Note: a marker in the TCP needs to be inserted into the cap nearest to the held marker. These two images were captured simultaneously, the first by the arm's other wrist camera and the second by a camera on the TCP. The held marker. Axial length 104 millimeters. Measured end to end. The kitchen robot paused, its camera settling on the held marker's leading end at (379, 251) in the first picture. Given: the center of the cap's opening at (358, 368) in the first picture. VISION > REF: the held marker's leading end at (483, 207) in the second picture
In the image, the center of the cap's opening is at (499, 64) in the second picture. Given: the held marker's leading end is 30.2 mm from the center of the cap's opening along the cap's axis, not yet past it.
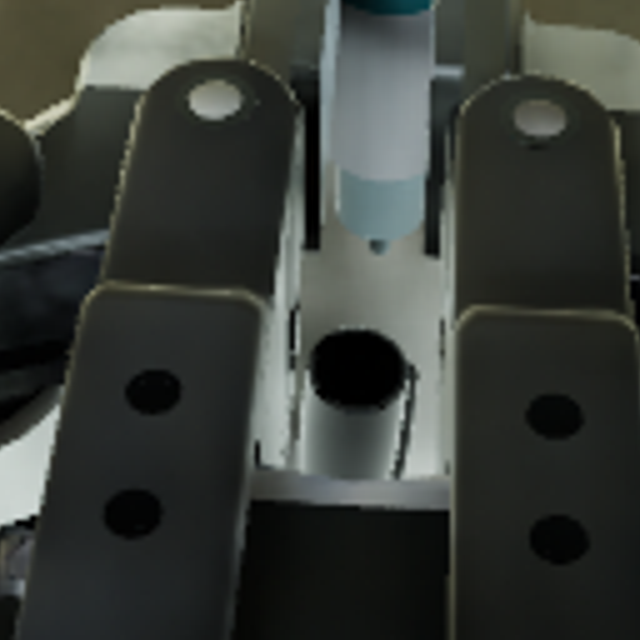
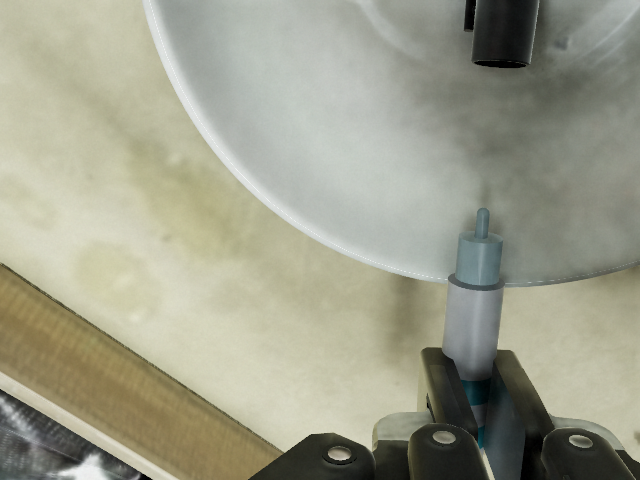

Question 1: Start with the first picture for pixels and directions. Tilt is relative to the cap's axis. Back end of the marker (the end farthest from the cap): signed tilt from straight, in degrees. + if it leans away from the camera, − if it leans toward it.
9°
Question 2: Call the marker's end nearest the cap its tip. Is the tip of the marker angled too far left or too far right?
Too far right
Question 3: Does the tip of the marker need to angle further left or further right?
Further left
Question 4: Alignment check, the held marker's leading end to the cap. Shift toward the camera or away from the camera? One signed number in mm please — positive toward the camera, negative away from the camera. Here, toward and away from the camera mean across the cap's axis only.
-3.0
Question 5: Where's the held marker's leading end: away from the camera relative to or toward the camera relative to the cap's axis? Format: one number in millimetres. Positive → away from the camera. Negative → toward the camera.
-3.0
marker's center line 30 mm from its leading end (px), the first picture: (387, 38)
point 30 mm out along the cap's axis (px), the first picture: (375, 229)
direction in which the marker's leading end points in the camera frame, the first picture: [-0.06, 0.68, 0.73]
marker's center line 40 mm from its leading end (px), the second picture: (466, 376)
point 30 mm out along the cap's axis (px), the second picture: (483, 205)
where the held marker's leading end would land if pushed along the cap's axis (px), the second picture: (500, 62)
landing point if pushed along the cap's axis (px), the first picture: (361, 390)
